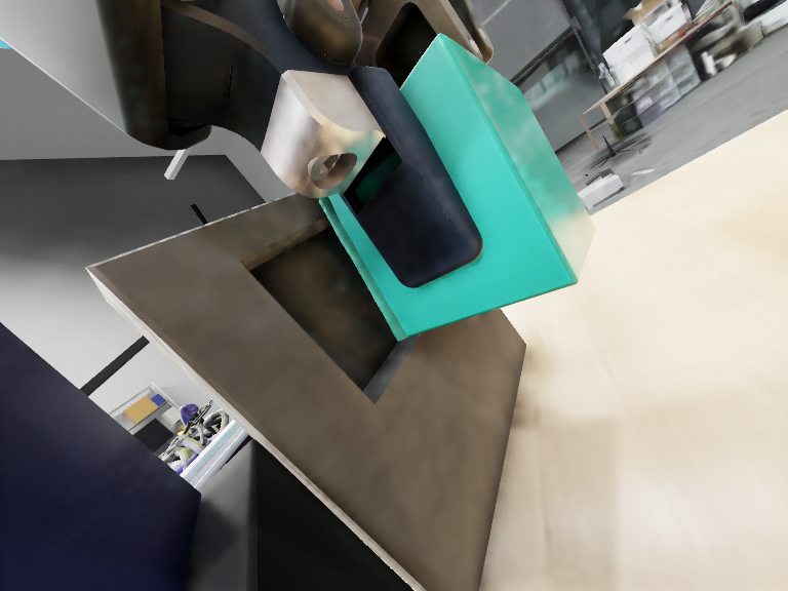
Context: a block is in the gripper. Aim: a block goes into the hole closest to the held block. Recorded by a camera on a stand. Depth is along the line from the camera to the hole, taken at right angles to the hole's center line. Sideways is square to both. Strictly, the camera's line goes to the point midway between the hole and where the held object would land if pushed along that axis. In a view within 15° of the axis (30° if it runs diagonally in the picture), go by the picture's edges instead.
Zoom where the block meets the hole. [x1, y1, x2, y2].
[70, 0, 540, 470]
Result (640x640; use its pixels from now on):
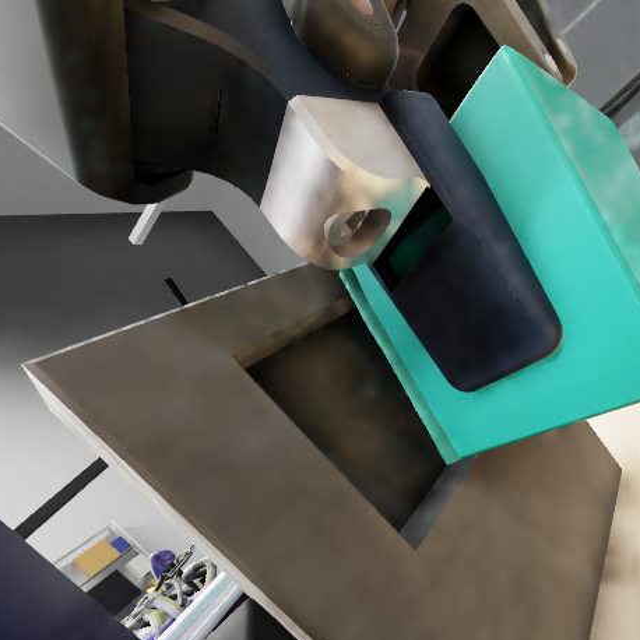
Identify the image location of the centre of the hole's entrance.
(406, 388)
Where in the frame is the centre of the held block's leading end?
(454, 346)
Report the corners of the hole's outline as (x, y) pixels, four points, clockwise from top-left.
(230, 354), (401, 269), (508, 408), (414, 554)
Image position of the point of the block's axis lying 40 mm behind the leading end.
(606, 239)
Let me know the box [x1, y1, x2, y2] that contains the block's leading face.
[336, 261, 536, 466]
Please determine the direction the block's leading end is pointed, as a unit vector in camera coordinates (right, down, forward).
[-0.61, 0.33, 0.72]
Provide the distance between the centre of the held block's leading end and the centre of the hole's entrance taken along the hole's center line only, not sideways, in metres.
0.0017 m
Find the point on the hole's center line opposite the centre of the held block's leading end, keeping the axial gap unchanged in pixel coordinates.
(410, 385)
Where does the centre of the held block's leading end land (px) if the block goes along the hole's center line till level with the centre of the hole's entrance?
(450, 349)
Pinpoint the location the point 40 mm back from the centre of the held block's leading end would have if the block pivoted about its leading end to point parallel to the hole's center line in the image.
(606, 238)
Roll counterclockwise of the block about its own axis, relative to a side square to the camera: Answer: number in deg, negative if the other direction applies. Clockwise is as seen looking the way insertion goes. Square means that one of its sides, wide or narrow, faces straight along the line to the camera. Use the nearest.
-7.6
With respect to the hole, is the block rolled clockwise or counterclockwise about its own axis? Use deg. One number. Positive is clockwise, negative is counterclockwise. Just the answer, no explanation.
12.7
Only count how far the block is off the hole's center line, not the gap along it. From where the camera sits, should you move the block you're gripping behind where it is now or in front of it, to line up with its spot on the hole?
In front
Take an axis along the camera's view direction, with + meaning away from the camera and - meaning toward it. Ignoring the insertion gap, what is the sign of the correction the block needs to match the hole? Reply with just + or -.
-
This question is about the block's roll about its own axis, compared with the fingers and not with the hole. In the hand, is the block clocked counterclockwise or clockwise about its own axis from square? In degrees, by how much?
clockwise, 9.3 degrees
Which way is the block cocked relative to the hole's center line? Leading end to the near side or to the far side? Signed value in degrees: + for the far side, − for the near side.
0.6
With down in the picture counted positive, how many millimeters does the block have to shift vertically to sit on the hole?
1.7 mm
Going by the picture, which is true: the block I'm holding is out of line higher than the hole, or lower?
higher
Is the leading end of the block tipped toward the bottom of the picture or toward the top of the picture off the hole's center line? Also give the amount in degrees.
up, 0.2 degrees
